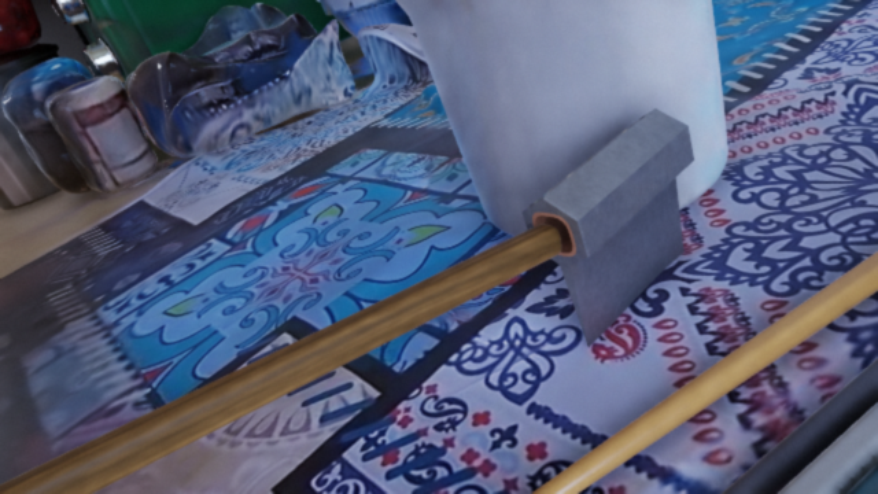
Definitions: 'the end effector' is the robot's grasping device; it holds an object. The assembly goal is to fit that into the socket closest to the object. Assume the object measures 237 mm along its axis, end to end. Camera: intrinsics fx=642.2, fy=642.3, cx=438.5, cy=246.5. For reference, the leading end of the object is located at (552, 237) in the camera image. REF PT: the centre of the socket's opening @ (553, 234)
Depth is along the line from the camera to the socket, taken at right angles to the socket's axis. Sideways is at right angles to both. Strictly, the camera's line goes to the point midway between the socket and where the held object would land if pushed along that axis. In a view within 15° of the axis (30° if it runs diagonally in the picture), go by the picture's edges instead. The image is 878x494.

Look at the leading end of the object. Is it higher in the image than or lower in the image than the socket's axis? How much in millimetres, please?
0.3 mm lower
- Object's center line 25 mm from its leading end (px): (463, 281)
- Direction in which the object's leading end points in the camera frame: [0.81, -0.37, 0.45]
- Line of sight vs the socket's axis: 53 degrees
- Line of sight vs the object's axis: 54 degrees
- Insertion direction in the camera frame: [0.70, -0.54, 0.47]
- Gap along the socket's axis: 0.6 mm
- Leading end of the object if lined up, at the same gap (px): (552, 235)
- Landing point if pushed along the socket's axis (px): (553, 236)
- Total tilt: 11 degrees
